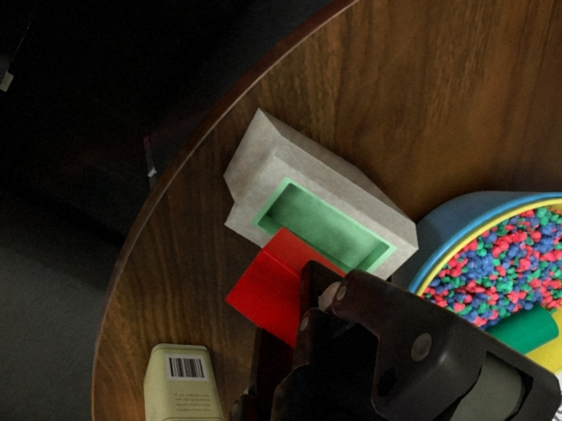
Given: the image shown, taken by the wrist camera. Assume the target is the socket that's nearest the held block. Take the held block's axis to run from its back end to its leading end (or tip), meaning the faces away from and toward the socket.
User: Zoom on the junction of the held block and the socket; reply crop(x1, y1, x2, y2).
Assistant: crop(190, 110, 500, 420)
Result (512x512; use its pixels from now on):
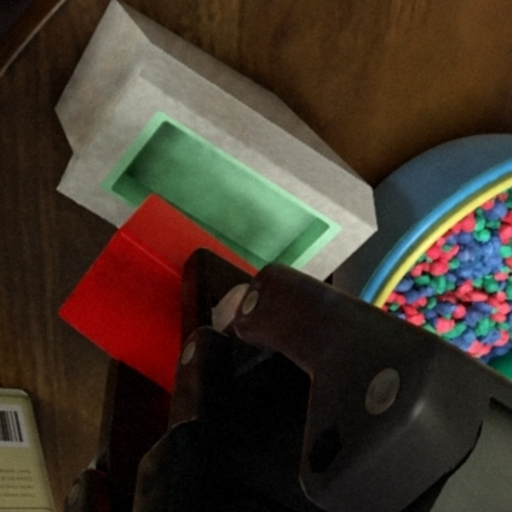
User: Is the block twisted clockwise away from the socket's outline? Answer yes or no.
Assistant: No
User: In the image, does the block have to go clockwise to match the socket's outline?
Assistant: Yes.
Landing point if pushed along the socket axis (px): (225, 207)
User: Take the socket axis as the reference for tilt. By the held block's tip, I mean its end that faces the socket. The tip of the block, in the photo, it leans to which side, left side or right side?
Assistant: right
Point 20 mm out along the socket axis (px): (213, 246)
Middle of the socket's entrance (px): (219, 207)
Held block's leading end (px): (213, 298)
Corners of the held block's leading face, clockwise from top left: (152, 189), (340, 329), (272, 403), (94, 270)
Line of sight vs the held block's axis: 27 deg
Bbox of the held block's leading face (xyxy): [94, 189, 340, 403]
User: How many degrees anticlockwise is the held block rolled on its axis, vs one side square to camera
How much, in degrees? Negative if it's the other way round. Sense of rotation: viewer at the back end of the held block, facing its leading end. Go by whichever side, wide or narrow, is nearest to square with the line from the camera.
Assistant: -12
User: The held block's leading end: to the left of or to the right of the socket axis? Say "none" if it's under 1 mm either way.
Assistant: Right
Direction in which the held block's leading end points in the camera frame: [0.27, -0.26, 0.93]
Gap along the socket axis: 43 mm
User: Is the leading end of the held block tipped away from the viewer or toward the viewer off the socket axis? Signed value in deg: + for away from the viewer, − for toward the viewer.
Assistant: 15
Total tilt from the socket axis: 17 deg
